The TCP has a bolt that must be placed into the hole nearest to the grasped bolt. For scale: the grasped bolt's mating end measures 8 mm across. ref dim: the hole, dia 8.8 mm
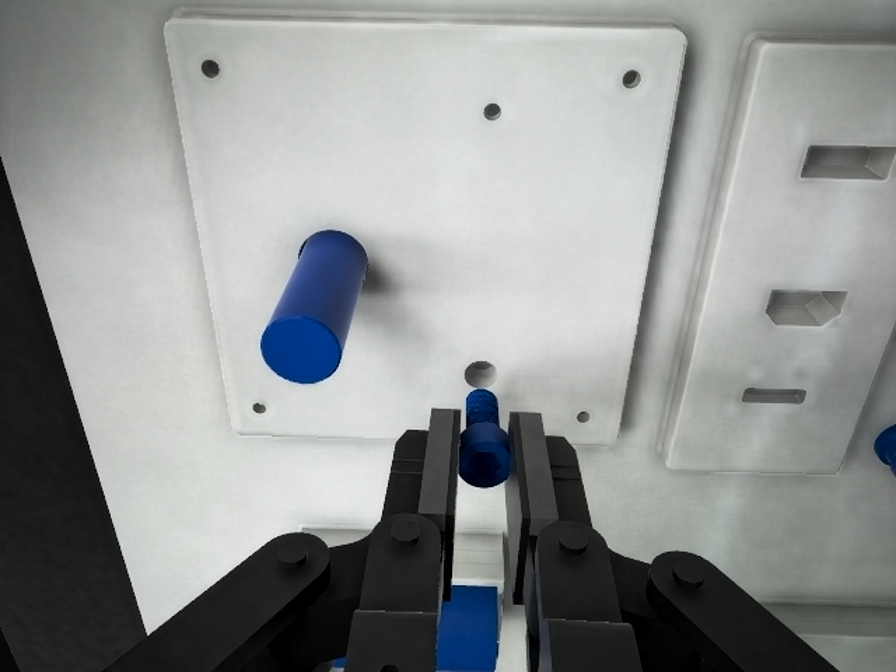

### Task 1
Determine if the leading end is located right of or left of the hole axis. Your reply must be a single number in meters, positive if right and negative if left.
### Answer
0.000

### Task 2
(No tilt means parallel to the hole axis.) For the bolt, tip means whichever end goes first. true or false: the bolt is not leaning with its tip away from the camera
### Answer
false

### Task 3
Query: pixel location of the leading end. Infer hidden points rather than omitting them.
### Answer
(481, 401)

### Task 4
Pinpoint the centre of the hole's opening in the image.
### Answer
(481, 375)

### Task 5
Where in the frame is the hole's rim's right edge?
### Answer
(497, 375)

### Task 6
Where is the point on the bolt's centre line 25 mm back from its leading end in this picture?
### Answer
(484, 457)

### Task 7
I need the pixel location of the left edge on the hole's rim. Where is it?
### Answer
(464, 375)

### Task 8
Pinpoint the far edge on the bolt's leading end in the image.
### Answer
(482, 415)

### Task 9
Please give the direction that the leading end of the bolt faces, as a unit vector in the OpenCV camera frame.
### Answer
[0.02, -0.41, 0.91]

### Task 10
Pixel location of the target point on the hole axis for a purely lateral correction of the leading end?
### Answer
(481, 401)

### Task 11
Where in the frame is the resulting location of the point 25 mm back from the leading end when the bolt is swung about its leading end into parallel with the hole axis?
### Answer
(483, 467)

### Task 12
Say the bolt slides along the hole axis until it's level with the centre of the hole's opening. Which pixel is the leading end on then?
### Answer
(481, 375)
